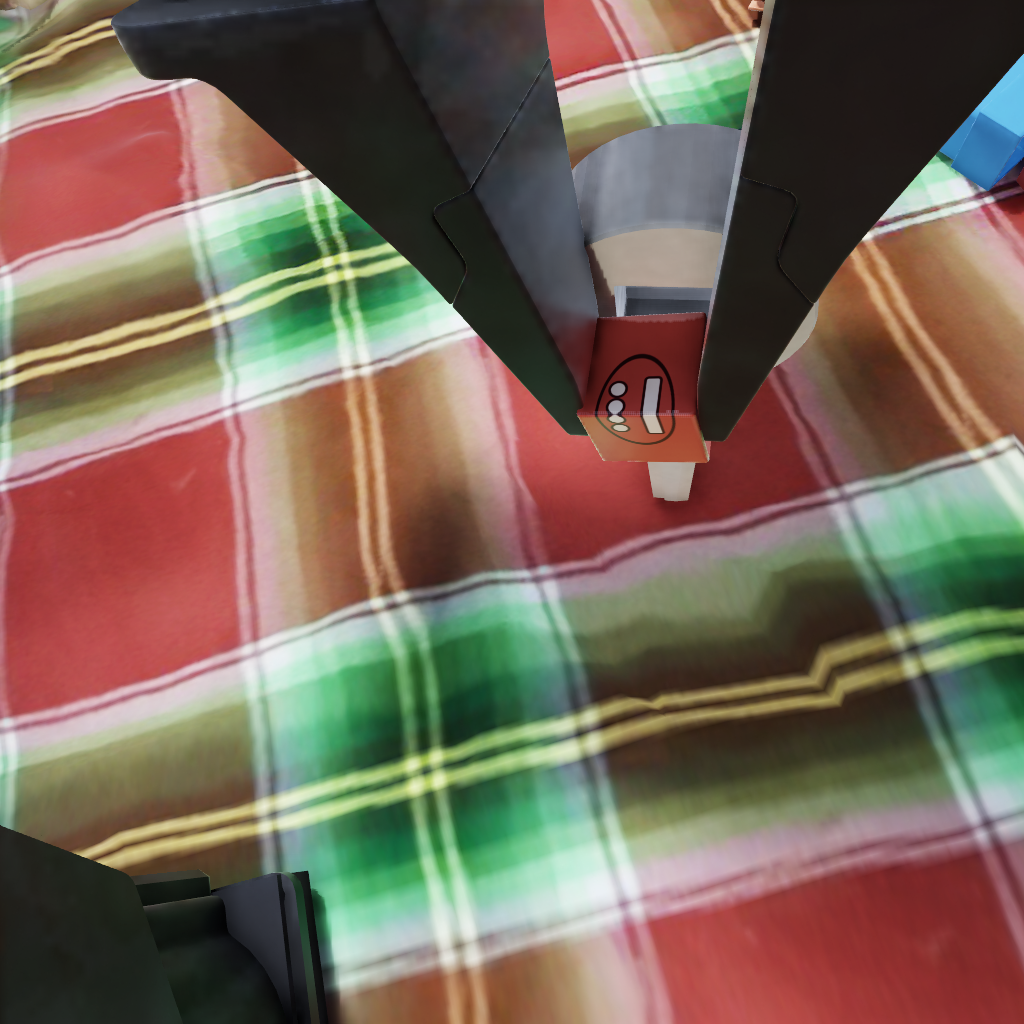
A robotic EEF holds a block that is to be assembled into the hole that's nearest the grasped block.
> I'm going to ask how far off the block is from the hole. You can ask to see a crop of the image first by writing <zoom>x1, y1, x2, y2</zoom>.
<zoom>510, 230, 800, 520</zoom>
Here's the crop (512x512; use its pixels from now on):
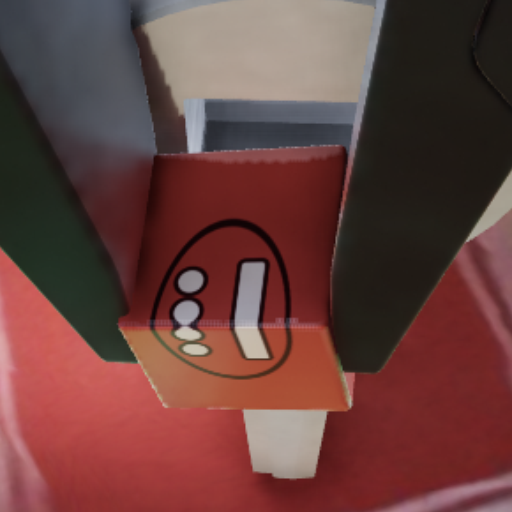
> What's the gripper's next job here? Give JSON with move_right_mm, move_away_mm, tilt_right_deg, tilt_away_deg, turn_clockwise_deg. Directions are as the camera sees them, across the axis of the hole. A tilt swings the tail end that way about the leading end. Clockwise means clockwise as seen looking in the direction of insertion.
{"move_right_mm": 2.0, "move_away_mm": 1.5, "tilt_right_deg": 0, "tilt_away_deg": -1, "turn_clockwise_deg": 9}
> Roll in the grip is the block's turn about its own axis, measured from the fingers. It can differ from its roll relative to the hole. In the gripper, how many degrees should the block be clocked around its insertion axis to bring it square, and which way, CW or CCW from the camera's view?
6° CW
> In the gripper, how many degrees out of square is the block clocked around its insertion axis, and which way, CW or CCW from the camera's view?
6° CCW
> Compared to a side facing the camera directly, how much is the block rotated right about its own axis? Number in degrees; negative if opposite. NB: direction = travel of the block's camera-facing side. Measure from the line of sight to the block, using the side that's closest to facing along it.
-14
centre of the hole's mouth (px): x=286, y=159
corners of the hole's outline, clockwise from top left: x=183, y=98, x=395, y=103, x=381, y=214, x=193, y=207
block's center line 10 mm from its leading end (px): x=247, y=297
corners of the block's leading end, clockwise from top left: x=143, y=152, x=346, y=141, x=368, y=245, x=186, y=250
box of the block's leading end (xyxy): [143, 141, 368, 250]
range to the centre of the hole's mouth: 13.7 cm
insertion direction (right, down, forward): [0.16, -0.93, 0.33]
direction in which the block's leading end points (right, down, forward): [0.17, -0.93, 0.32]
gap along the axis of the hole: 6 mm
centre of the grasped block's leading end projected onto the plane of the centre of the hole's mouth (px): x=265, y=147
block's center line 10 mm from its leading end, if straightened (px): x=248, y=296
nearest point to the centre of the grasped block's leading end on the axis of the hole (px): x=280, y=211
